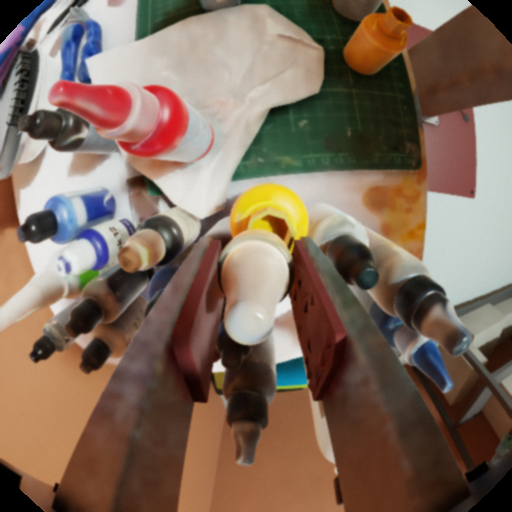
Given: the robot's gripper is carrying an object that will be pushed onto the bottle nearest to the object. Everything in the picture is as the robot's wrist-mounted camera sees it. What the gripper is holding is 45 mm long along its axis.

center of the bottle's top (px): (270, 235)
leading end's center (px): (256, 262)
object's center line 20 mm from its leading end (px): (254, 278)
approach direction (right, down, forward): [0.04, -0.33, 0.94]
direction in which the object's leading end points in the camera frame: [0.03, -0.18, 0.98]
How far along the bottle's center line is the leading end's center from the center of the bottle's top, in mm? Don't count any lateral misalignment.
Can't tell exactly when looking along the axis: probably 0 to 10 mm. A side view would help.
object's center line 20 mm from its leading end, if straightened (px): (254, 290)
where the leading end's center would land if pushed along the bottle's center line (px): (257, 257)
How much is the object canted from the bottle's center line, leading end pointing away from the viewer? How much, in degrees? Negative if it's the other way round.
9
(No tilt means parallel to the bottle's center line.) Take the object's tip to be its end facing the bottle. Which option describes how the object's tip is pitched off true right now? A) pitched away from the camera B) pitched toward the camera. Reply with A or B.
A
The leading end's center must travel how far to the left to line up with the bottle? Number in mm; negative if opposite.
-4
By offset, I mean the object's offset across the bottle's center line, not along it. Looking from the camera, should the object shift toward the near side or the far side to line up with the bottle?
Near side
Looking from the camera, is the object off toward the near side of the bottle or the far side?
Far side
